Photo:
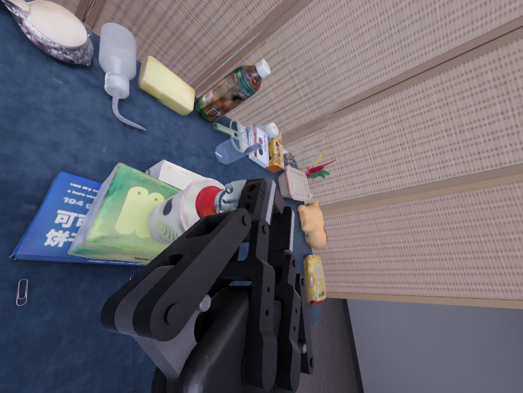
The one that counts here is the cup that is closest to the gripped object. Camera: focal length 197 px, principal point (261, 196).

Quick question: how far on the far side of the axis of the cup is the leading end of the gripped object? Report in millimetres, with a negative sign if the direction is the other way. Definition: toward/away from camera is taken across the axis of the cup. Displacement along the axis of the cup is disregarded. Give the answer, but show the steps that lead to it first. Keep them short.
Leading end at (210, 205), cup at (212, 211)
Gap along the axis ≈ 10.0 mm
Pushed straight in, it lands at (203, 207)
Its miss has a component of 7.4 px closer to the camera
Scale that way ≈ 0.77 px/mm
Offset = 7.4 / 0.77 = 9.6 mm
Answer: -9.6
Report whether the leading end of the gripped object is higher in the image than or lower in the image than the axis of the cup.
higher
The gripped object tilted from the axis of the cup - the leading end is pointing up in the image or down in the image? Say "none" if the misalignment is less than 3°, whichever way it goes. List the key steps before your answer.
Leading end at (210, 205)
50 mm back along its center line: (250, 202)
If it were straight, that would be at (249, 192)
The difference has a component of 9.4 px down in the image
At about 1.2 px/mm, that's 9.4 / 1.2 = 7.8 mm
Its back end leans asin(7.8 / 50) = 9° that way, so its leading end points up in the image
Answer: up
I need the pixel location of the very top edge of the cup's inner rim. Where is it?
(203, 180)
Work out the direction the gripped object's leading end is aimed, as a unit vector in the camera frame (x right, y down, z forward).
[-0.83, 0.07, 0.56]
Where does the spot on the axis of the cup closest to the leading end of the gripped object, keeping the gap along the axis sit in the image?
(219, 210)
